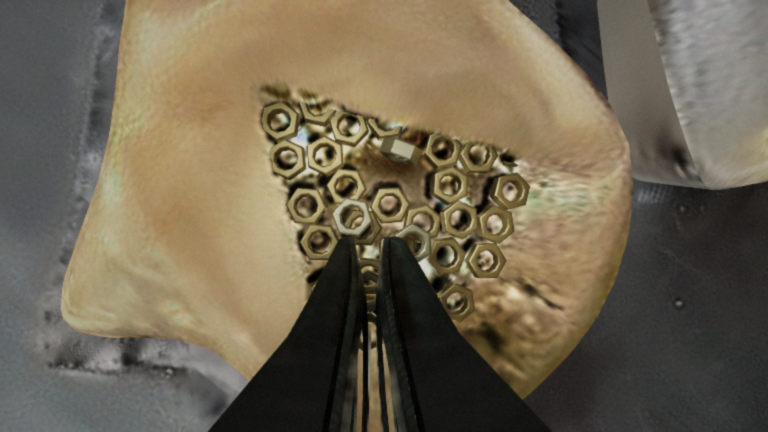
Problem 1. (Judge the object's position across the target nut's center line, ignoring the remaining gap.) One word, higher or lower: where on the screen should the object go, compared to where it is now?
higher

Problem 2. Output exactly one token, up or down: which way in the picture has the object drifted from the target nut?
down

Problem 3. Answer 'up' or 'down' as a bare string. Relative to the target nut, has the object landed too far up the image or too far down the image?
down
